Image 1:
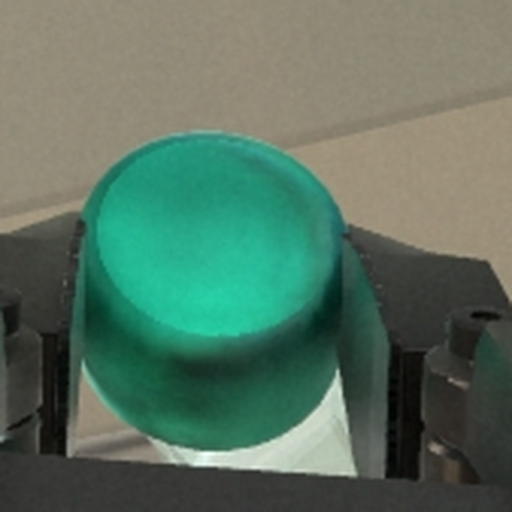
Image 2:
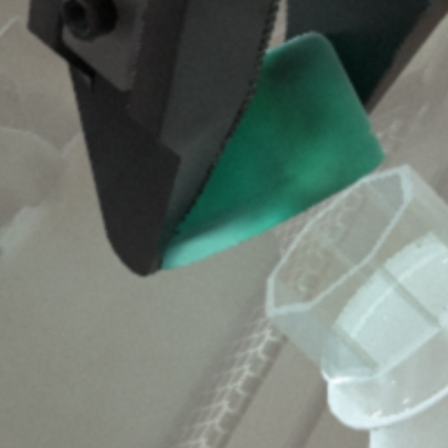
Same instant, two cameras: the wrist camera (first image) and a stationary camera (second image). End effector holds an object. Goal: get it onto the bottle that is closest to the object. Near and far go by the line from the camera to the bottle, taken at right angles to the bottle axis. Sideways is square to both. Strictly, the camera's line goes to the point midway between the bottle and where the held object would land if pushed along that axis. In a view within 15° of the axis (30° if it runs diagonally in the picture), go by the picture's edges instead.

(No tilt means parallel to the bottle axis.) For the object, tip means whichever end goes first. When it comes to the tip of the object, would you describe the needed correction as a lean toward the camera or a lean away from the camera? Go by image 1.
Toward

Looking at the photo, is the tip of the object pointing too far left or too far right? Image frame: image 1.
It's pointing too far left.

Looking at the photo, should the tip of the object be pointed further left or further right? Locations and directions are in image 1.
It should be pointed further right.

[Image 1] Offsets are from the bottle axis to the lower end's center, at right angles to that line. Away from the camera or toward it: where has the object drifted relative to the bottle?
Away from it

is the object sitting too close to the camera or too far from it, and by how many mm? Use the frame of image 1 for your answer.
too far from the camera, 3.6 mm

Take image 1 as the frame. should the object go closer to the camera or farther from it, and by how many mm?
closer to the camera, 3.6 mm
